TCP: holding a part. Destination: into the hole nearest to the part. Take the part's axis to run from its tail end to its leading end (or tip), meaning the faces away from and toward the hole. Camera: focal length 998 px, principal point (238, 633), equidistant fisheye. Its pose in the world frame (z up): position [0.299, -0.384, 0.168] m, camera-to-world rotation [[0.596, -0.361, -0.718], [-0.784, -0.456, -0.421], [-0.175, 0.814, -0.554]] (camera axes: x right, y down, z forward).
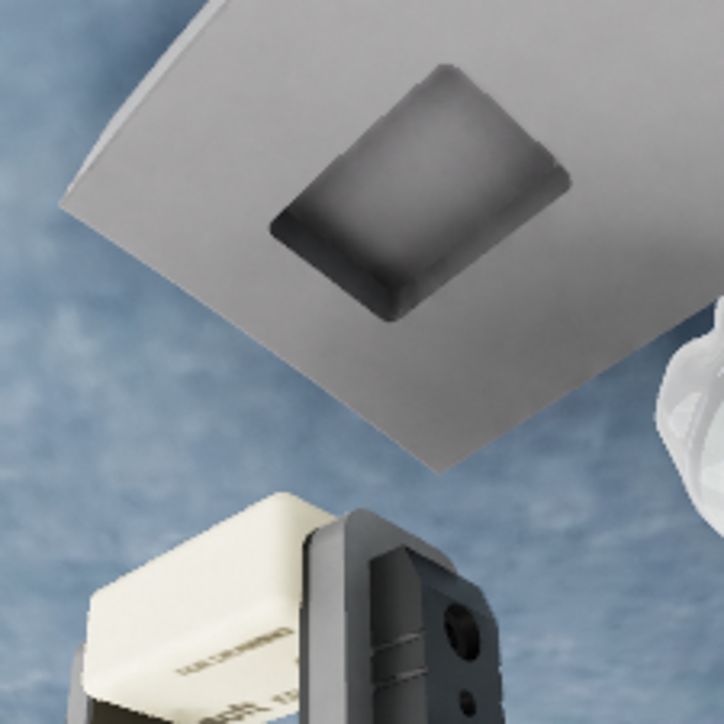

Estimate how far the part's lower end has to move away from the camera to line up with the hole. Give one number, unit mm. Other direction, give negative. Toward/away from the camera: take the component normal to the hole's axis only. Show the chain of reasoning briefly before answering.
Leading end at (249, 574), hole at (416, 203)
Gap along the axis ≈ 54.6 mm
Pushed straight in, it lands at (303, 325)
Its miss has a component of 139.3 px further from the camera
Scale that way ≈ 5.03 px/mm
Offset = 139.3 / 5.03 = 27.7 mm
Answer: -27.7
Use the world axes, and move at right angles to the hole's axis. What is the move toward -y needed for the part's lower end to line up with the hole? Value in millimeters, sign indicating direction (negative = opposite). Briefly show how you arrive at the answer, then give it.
Move to the right ≈ 14.8 mm, along [0.56, -0.83, 0.00]
Move further from the camera ≈ -27.7 mm, along [-0.83, -0.56, 0.00]
y: 14.8 × -0.83 + -27.7 × -0.56 = 3.2 mm
Answer: -3.2
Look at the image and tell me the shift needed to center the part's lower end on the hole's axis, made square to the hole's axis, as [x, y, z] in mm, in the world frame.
[31.2, 3.4, 0.0]
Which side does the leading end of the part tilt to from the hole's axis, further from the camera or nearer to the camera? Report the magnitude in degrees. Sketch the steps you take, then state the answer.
If it were straight, the part would be seen about 53° from end-on
It's seen about 63° from end-on
Its tail end leans 63 - 53 = 10° further from the camera, so its leading end points nearer to the camera
Answer: 10° nearer
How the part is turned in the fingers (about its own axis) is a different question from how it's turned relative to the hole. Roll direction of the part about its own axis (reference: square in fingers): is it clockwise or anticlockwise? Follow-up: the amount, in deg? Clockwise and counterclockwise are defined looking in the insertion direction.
0°
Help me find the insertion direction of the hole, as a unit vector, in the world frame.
[0.00, 0.00, -1.00]
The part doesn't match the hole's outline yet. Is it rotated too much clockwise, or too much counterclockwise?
It's rotated too much clockwise.
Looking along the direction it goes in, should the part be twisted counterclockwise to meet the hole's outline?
Yes.
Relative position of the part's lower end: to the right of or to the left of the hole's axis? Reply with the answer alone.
left
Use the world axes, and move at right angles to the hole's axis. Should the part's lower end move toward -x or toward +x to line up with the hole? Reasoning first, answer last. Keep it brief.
Move to the right ≈ 14.8 mm, along [0.56, -0.83, 0.00]
Move further from the camera ≈ -27.7 mm, along [-0.83, -0.56, 0.00]
x: 14.8 × 0.56 + -27.7 × -0.83 = 31.3 mm
Answer: +x
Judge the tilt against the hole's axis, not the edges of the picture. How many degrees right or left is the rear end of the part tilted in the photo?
8° right.
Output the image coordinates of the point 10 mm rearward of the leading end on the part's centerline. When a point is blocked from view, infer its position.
(247, 643)
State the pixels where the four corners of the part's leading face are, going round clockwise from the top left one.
(87, 590), (282, 481), (426, 558), (225, 642)
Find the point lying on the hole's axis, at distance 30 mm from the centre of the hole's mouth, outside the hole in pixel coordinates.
(406, 318)
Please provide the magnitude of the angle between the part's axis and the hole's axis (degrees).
13
